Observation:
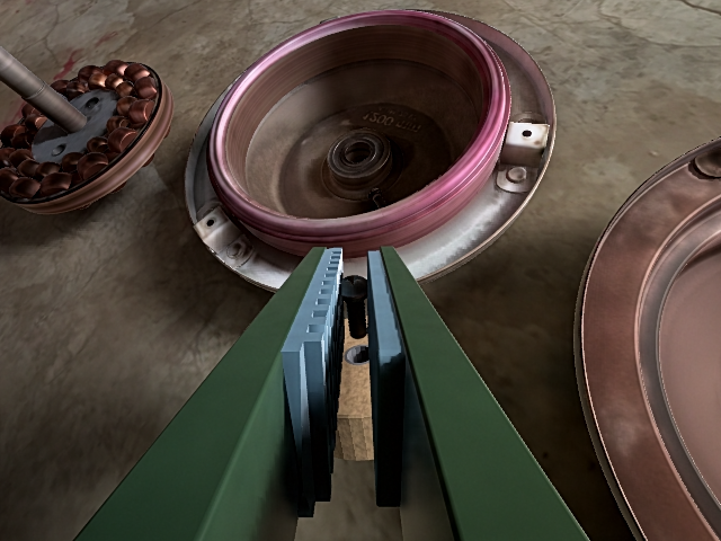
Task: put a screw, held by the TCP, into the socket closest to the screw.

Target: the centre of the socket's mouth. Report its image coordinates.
(360, 354)

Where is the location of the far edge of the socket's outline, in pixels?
(359, 346)

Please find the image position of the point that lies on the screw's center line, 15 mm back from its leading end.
(352, 283)

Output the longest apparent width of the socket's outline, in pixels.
27 px

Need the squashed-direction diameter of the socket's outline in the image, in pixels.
16 px

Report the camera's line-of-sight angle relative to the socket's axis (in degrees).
54°

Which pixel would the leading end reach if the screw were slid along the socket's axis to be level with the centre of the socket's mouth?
(363, 364)

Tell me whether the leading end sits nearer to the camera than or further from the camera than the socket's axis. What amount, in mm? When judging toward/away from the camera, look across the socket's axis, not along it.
nearer, 5 mm

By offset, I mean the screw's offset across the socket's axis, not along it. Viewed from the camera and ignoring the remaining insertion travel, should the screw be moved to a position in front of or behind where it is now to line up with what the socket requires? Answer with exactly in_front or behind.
behind

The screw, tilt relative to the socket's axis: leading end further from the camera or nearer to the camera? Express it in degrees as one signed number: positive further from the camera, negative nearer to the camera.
5

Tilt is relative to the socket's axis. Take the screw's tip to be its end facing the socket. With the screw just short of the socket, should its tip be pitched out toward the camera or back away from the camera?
Out toward the camera
